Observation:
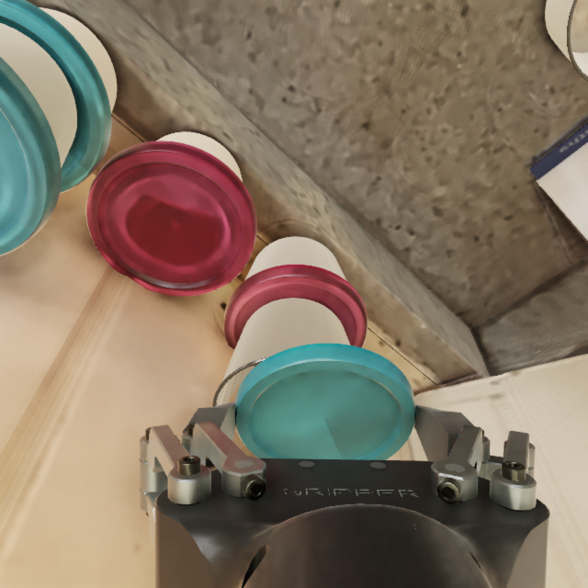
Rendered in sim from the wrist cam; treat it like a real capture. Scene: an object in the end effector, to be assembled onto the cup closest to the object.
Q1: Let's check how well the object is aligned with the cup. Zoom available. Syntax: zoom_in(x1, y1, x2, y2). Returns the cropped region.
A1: zoom_in(170, 238, 520, 588)
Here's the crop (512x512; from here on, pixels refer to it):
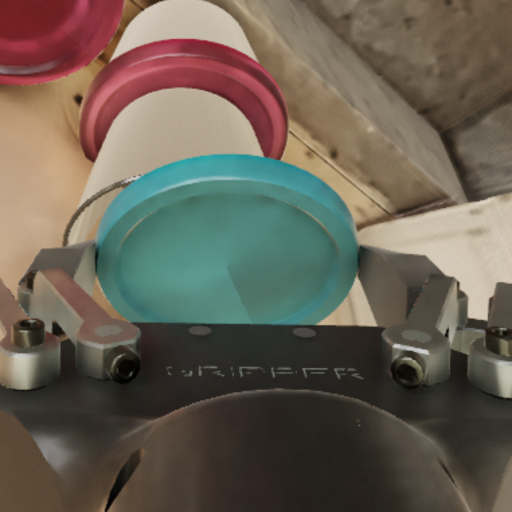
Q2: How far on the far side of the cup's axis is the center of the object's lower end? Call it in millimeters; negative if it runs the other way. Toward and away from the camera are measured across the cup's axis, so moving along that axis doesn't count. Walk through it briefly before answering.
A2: Leading end at [225, 250], cup at [180, 258]
Gap along the axis ≈ 3.4 mm
Pushed straight on, it lands at [225, 241]
Its miss has a component of 15.7 px toward the camera
Scale that way ≈ 2.05 px/mm
Offset = 15.7 / 2.05 = 7.7 mm
Final answer: -7.7
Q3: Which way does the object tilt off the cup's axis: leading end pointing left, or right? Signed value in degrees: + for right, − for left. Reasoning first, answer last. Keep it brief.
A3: Leading end at [225, 250]
10 mm back along its center line: [226, 276]
If it were straight, that would be at [226, 276]
The difference has a component of 0.1 px left
At about 3.32 px/mm, that's 0.1 / 3.32 = 0.0 mm
Its rear end leans asin(0.0 / 10) = 0° that way
Final answer: 0
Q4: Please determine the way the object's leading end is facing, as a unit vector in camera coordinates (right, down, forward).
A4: [0.01, -0.59, 0.81]
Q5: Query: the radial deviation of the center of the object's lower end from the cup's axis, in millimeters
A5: 16.4 mm
